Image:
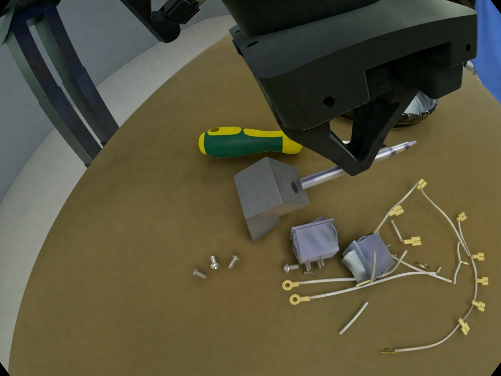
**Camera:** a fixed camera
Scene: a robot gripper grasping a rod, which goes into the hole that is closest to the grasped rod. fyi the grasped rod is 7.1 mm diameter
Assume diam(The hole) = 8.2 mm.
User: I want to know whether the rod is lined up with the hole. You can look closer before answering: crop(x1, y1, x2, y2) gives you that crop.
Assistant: crop(260, 130, 360, 230)
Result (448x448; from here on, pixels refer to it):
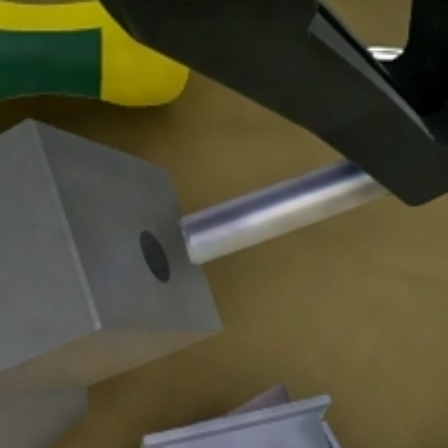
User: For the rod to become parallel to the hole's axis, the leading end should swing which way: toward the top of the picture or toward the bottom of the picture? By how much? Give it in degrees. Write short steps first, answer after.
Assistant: Leading end at [183, 243]
20 mm back along its center line: [311, 197]
If it were straight, that would be at [306, 185]
The difference has a component of 13.1 px toward the bottom of the picture
At about 7.16 px/mm, that's 13.1 / 7.16 = 1.8 mm
Its tail end leans asin(1.8 / 20) = 5° that way, so its leading end points toward the top of the picture
So: down, 5°
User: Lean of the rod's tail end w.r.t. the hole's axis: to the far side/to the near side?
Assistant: far side
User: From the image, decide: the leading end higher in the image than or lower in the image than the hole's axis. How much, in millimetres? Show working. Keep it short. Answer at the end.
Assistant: Leading end at [183, 243], hole at [155, 256]
Gap along the axis ≈ 4.7 mm
Pushed straight in, it lands at [156, 255]
Its miss has a component of 0.4 px toward the top of the picture
Scale that way ≈ 6.9 px/mm
Offset = 0.4 / 6.9 = 0.1 mm
So: higher, 0.1 mm
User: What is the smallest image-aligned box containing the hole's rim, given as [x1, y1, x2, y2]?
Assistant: [140, 230, 170, 282]
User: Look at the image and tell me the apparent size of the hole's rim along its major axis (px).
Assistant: 56 px
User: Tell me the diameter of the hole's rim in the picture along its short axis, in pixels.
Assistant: 21 px
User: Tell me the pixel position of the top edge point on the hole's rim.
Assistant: [143, 230]
